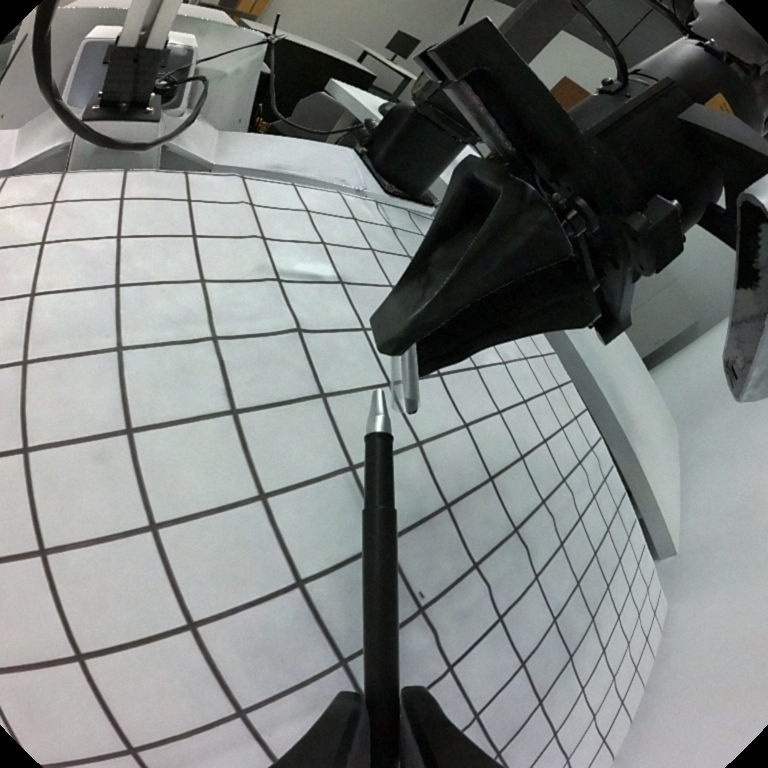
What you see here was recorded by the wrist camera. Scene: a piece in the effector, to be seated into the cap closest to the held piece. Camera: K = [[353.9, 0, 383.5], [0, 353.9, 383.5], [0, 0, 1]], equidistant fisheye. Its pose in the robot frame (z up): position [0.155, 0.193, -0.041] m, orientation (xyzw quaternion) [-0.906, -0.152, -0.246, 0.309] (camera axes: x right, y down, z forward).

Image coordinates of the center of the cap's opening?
(406, 406)
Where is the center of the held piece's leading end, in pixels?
(378, 391)
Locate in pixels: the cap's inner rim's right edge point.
(419, 405)
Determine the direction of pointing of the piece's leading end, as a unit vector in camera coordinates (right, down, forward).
[-0.01, -0.85, 0.53]
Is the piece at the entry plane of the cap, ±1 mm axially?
yes
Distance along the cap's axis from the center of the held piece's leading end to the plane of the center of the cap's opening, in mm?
0.4 mm
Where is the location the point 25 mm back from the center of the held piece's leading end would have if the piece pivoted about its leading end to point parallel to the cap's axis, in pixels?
(378, 467)
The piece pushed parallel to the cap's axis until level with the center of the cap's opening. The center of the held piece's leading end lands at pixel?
(378, 390)
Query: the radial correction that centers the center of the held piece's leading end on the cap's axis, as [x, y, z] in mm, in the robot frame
[12.5, 2.0, -3.1]
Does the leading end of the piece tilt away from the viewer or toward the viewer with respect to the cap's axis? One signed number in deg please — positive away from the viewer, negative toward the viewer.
-3
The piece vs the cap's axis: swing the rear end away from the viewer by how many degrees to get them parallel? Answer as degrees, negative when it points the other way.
-3
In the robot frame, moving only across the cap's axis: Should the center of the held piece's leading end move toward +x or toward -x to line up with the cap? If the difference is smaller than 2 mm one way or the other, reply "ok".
+x
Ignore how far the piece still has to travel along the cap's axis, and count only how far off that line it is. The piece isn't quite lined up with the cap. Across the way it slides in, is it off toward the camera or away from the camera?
toward
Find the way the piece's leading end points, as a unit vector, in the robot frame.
[-0.19, 0.98, 0.04]
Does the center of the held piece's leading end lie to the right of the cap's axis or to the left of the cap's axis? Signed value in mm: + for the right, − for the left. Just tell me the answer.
-8.7
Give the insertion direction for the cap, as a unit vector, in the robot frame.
[-0.16, 0.99, -0.01]
